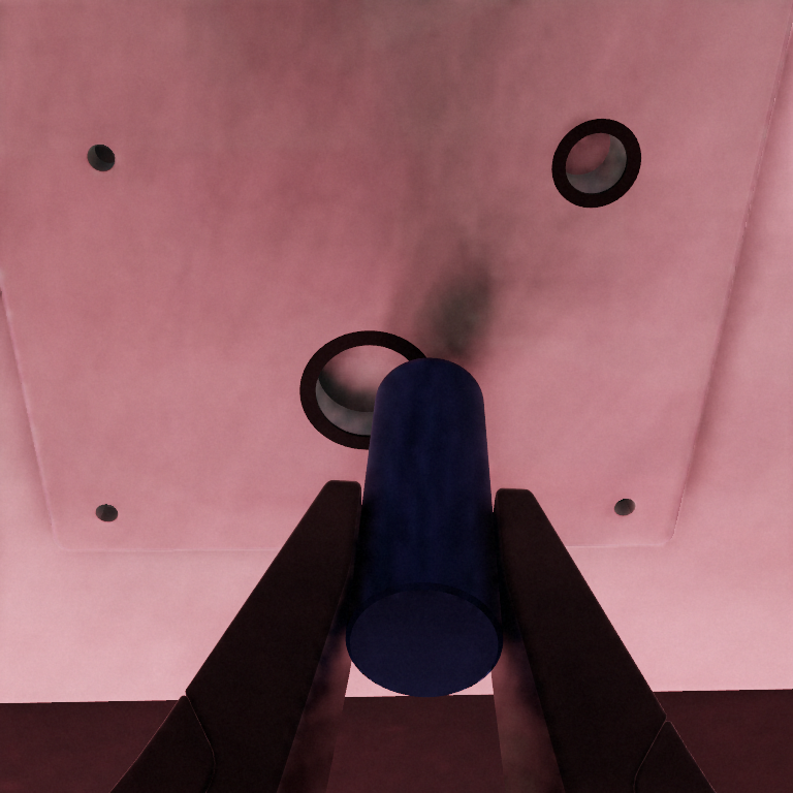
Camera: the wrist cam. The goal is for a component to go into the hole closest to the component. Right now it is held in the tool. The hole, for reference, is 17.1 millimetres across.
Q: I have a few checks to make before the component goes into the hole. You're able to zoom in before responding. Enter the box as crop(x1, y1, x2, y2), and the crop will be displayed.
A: crop(230, 230, 710, 710)
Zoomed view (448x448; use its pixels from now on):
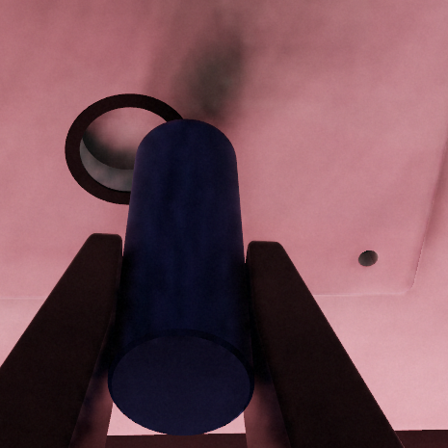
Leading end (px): (185, 162)
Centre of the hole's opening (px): (129, 151)
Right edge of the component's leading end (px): (236, 159)
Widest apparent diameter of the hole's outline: 100 px
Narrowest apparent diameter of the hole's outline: 85 px
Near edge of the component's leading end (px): (182, 117)
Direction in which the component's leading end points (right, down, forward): [0.04, -0.50, 0.86]
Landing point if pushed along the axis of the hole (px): (181, 134)
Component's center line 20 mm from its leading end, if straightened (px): (196, 235)
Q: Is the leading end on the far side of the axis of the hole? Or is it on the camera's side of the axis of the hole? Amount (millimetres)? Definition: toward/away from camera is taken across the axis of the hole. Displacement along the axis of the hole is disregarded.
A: 2.5 mm to the camera's side
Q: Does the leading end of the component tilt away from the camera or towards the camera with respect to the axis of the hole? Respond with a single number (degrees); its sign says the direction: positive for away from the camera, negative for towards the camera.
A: 1
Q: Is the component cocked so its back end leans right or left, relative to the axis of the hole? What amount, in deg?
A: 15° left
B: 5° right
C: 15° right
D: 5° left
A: D
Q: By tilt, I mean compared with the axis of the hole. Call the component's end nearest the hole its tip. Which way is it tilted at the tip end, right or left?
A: right
